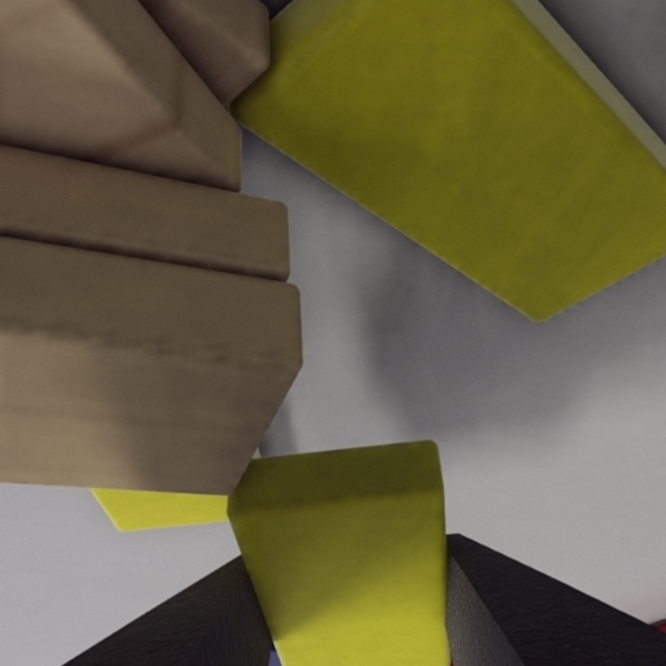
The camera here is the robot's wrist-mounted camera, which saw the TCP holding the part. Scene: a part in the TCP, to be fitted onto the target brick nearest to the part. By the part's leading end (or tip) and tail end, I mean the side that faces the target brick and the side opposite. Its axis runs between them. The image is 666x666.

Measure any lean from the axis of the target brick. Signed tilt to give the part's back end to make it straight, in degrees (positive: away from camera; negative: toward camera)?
+10.1°

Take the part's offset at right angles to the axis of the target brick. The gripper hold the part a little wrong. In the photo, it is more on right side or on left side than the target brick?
Right side

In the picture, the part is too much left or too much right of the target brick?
Too much right

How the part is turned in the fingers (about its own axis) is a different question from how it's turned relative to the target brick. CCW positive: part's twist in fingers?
+2.3°

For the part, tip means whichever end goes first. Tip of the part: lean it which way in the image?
Left

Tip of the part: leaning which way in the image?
Right

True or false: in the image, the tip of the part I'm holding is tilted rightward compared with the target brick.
True

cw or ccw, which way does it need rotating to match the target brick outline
cw

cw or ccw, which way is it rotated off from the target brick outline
ccw

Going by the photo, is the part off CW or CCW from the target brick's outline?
It's off 4.1° CCW.
